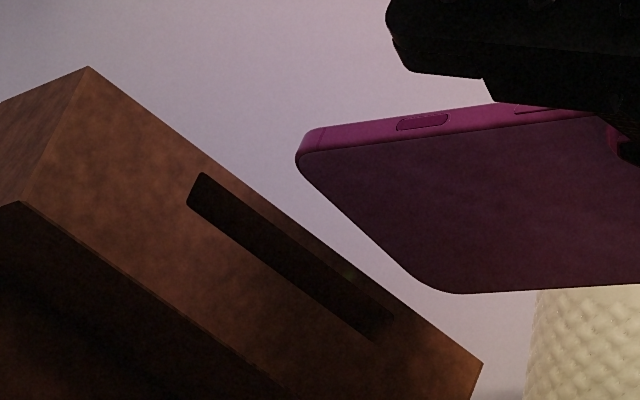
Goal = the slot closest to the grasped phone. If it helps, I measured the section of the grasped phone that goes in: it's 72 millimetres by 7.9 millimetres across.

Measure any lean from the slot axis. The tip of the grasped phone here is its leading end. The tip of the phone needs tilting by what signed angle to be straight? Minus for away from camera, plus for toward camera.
-6°
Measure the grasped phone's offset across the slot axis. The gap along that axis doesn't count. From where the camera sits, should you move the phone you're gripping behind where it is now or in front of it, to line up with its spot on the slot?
In front
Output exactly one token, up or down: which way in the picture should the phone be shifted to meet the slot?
down
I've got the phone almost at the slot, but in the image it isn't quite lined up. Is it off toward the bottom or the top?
top
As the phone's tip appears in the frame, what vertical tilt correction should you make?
Tip tilted down
